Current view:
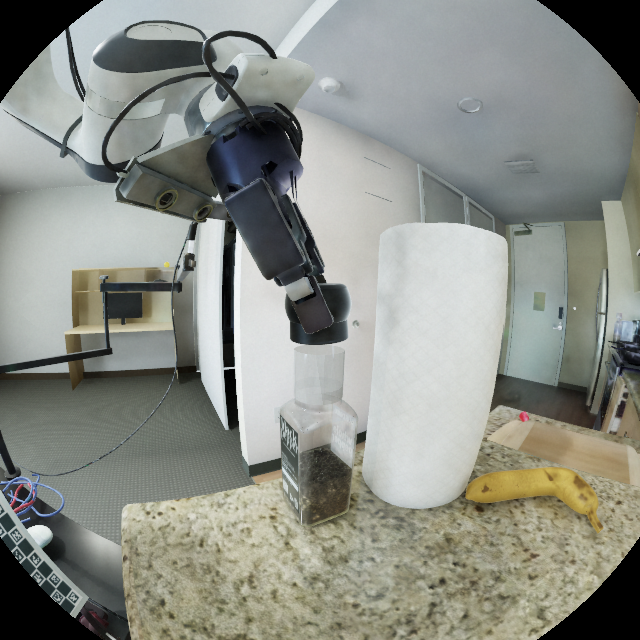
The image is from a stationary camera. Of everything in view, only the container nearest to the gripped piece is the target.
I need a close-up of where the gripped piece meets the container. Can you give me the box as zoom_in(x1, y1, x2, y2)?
zoom_in(270, 310, 370, 410)
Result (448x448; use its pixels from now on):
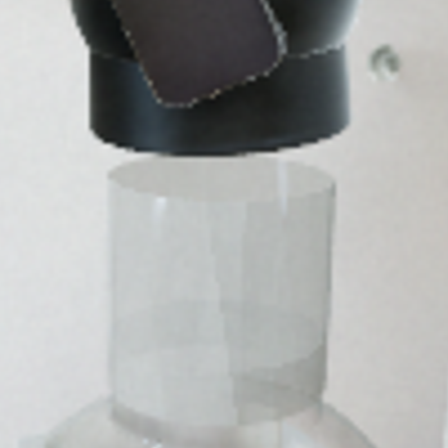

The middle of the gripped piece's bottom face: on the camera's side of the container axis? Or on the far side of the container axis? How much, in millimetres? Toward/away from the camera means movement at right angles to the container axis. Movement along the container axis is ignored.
Hard to tell from this view: somewhere between 14.0 mm to the camera's side and 3.0 mm to the far side. A closer look or another angle would help.

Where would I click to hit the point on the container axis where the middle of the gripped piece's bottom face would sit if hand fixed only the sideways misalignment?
(222, 122)

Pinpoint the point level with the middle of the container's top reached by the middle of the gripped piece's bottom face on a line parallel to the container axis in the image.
(219, 175)

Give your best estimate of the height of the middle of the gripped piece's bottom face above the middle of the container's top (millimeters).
9.8

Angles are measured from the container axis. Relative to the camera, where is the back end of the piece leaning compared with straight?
Toward the camera

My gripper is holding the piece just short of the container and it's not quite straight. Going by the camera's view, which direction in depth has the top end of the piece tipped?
Toward the camera

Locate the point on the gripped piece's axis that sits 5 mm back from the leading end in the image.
(219, 96)

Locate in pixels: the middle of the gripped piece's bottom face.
(220, 123)

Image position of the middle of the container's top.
(221, 175)

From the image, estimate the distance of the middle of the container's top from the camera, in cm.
22.0 cm

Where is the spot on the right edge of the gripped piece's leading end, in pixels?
(351, 118)

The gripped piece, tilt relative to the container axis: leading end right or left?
right

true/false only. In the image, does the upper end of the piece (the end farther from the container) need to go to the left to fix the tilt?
false
